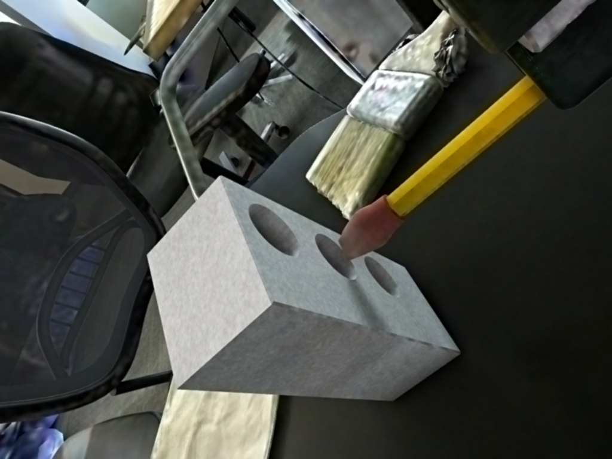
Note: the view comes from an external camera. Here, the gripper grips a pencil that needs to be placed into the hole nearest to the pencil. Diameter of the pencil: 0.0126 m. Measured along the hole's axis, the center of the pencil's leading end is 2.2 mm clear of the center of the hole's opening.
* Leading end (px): [343, 250]
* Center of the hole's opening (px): [336, 256]
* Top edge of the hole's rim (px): [316, 234]
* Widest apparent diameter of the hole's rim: 59 px
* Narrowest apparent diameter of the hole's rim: 19 px
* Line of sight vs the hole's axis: 71°
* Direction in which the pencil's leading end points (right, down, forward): [-0.64, 0.60, 0.47]
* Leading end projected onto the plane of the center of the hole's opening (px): [338, 255]
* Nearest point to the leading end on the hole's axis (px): [341, 251]
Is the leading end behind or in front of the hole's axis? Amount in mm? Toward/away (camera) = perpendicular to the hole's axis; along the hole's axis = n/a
Behind, 2.1 mm
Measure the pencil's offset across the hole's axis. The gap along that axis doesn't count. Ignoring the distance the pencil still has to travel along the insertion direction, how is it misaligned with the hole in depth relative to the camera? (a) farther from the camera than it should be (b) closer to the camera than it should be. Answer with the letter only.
a
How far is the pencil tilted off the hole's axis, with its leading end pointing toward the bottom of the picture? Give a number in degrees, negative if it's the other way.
-1
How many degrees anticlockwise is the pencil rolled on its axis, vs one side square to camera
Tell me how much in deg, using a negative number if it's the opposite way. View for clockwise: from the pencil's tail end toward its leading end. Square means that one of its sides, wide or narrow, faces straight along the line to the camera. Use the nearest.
-34
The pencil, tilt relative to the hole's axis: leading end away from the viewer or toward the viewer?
Away
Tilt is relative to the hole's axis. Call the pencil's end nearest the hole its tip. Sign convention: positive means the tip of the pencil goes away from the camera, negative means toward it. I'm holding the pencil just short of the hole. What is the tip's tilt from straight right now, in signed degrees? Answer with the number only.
9
